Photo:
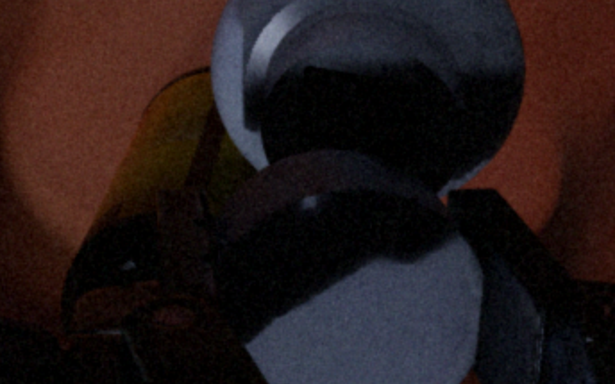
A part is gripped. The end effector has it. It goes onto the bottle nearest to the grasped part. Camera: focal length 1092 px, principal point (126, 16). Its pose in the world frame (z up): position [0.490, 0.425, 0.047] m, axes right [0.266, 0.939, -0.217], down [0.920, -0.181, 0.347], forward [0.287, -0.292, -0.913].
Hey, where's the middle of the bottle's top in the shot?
(360, 134)
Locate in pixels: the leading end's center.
(325, 260)
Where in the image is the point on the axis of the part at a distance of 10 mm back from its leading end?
(337, 295)
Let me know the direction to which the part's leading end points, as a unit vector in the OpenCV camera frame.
[-0.01, -0.29, 0.96]
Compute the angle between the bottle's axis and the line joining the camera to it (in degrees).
26.4°
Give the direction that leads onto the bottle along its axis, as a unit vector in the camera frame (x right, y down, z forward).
[0.22, -0.35, 0.91]
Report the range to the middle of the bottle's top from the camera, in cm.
18.2 cm
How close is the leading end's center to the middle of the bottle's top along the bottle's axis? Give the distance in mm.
17.6 mm
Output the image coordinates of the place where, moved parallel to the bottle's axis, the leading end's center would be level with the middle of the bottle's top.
(330, 202)
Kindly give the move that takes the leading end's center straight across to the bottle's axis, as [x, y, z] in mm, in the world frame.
[-11.4, 7.2, 0.0]
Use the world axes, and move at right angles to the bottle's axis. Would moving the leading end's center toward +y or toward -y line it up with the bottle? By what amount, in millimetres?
+y, 7.2 mm
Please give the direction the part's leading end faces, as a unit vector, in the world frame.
[0.01, -0.23, -0.97]
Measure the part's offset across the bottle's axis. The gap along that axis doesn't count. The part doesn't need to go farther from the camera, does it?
No, it doesn't.
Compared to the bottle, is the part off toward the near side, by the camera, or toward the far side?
Toward the far side, 12.9 mm.
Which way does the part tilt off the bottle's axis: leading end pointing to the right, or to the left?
Left
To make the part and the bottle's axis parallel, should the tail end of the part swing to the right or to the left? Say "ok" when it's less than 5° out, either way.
Left
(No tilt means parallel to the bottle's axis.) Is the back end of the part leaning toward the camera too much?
Yes
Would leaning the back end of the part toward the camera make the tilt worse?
Yes
